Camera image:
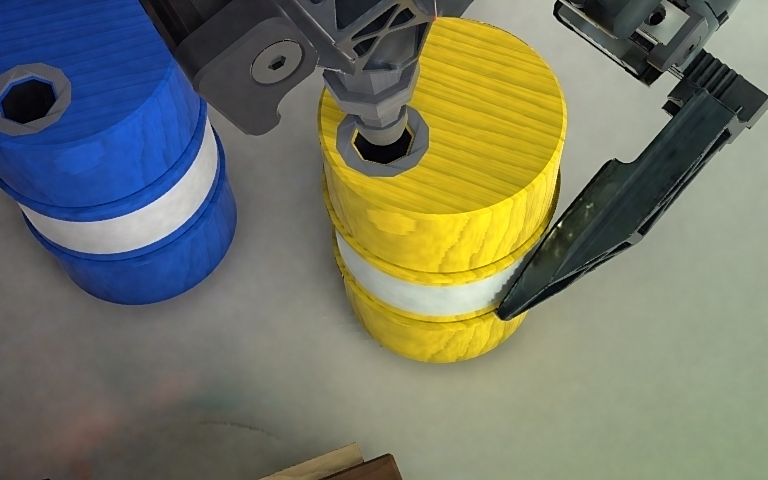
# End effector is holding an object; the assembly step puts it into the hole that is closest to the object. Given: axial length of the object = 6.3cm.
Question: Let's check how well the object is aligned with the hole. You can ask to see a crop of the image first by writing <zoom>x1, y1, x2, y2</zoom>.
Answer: <zoom>280, 10, 450, 180</zoom>
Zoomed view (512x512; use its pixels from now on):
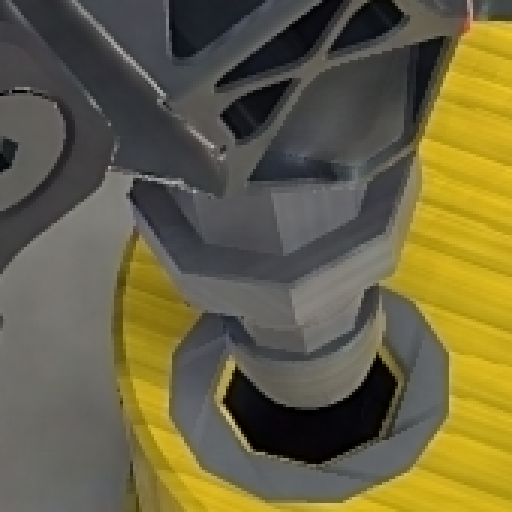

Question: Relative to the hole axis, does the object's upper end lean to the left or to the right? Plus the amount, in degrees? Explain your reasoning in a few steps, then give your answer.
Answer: Lower end at (311, 356)
20 mm back along its center line: (278, 202)
If it were straight, that would be at (298, 192)
The difference has a component of 20.4 px to the left
At about 14.1 px/mm, that's 20.4 / 14.1 = 1.4 mm
Its upper end leans asin(1.4 / 20) = 4° that way, so its lower end points to the right
Answer: Left, 4 deg

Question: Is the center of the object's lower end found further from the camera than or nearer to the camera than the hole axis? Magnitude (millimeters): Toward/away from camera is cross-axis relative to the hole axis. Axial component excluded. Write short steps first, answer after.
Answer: Lower end at (311, 356), hole at (308, 385)
Gap along the axis ≈ 6.3 mm
Pushed straight in, it lands at (315, 403)
Its miss has a component of 18.6 px nearer to the camera
Scale that way ≈ 10.48 px/mm
Offset = 18.6 / 10.48 = 1.8 mm
Answer: Nearer, 1.8 mm

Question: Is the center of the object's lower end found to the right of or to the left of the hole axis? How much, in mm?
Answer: Right, 0.4 mm

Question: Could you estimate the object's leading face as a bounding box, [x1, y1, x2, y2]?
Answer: [244, 300, 378, 414]

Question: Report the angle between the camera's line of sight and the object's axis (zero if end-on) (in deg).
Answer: 34 deg

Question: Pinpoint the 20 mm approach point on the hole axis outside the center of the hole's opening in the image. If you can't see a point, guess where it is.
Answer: (296, 227)
